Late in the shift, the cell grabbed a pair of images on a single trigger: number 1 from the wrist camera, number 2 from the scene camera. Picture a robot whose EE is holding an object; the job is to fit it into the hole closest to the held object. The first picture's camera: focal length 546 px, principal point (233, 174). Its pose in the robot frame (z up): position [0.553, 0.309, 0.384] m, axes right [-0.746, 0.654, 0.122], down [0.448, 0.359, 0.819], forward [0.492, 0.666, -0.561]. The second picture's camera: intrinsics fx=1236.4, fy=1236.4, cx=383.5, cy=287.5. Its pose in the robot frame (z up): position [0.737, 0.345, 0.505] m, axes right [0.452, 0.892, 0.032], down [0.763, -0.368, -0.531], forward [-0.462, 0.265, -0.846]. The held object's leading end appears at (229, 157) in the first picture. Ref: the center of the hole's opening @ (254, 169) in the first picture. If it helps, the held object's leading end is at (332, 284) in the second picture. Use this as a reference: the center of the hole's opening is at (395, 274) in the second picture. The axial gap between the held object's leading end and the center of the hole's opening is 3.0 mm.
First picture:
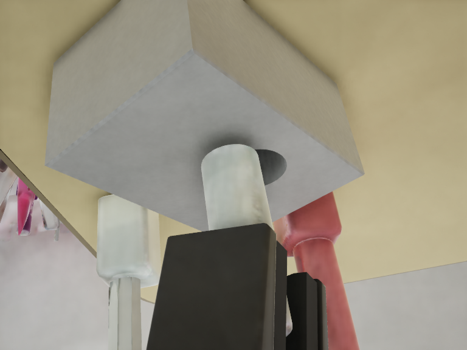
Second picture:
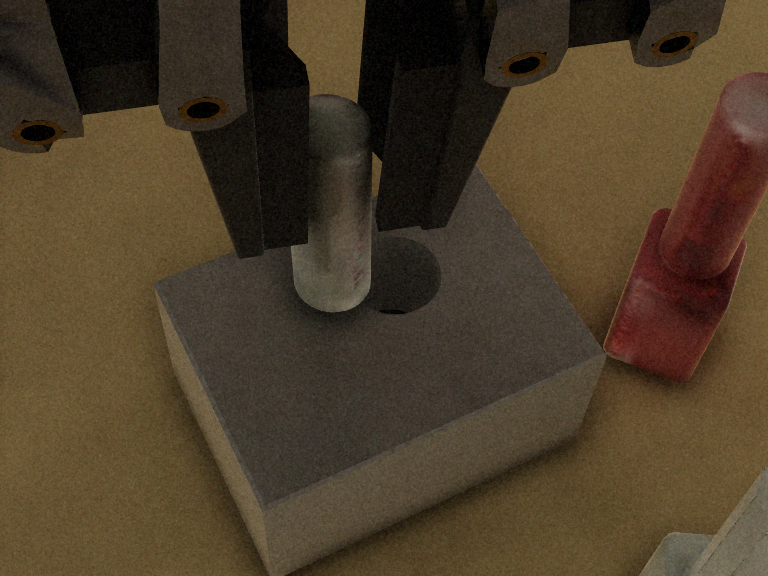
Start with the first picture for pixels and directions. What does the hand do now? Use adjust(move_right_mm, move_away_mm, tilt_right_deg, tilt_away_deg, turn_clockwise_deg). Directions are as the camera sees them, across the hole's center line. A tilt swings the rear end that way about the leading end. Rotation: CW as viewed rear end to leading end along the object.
adjust(6.2, 11.5, -2, 0, 0)
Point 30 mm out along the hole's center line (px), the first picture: (271, 268)
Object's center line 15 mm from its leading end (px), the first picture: (238, 207)
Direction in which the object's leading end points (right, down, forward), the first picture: [-0.15, -0.81, 0.56]
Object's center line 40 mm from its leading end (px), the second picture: (332, 151)
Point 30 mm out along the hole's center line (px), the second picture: (401, 183)
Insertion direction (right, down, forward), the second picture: [-0.03, 0.53, 0.85]
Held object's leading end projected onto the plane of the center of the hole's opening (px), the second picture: (332, 292)
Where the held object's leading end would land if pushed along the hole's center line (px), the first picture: (227, 148)
